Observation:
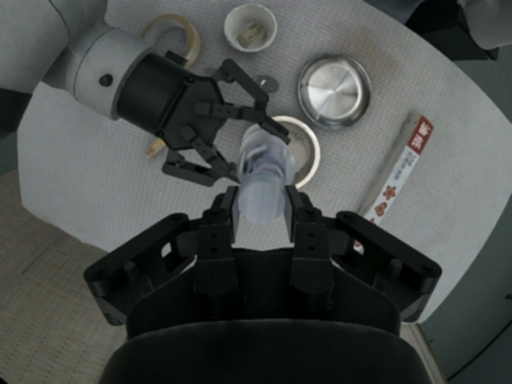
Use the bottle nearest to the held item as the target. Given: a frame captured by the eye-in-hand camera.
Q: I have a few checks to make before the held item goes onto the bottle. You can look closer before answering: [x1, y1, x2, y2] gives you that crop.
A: [200, 150, 300, 250]
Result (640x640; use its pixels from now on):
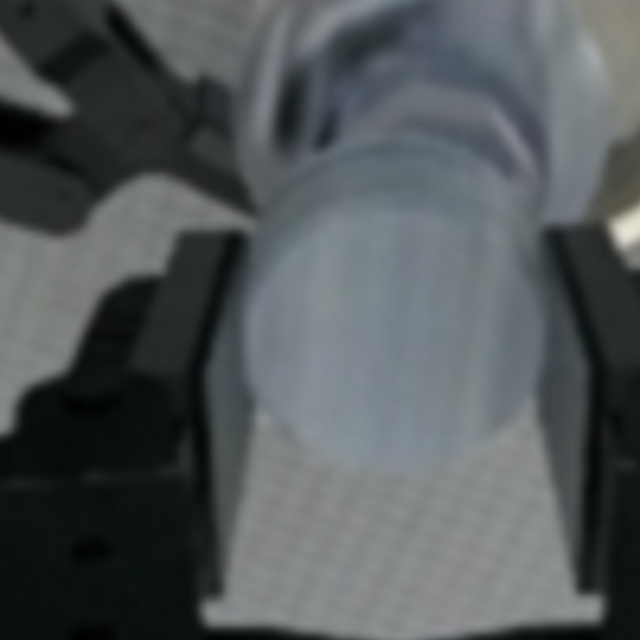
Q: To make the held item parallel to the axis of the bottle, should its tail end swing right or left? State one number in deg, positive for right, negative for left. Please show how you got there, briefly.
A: Leading end at (393, 270)
10 mm back along its center line: (395, 314)
If it were straight, that would be at (396, 309)
The difference has a component of 1.7 px left
At about 9.9 px/mm, that's 1.7 / 9.9 = 0.2 mm
Its tail end leans asin(0.2 / 10) = 1° that way, so its leading end points right
Final answer: 1
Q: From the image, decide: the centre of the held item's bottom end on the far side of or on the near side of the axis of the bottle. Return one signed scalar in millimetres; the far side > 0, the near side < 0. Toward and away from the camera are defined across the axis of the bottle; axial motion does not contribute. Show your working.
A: Leading end at (393, 270), bottle at (437, 210)
Gap along the axis ≈ 25.6 mm
Pushed straight on, it lands at (388, 188)
Its miss has a component of 27.7 px to the near side
Scale that way ≈ 7.64 px/mm
Offset = 27.7 / 7.64 = 3.6 mm
Final answer: -3.6
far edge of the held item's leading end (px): (408, 395)
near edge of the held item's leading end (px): (377, 134)
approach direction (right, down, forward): [0.00, -0.39, 0.92]
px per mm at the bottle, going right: 8.1
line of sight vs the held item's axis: 27°
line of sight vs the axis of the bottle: 21°
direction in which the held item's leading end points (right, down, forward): [0.01, -0.45, 0.89]
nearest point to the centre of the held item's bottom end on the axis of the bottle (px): (449, 295)
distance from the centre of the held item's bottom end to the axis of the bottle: 6.7 mm
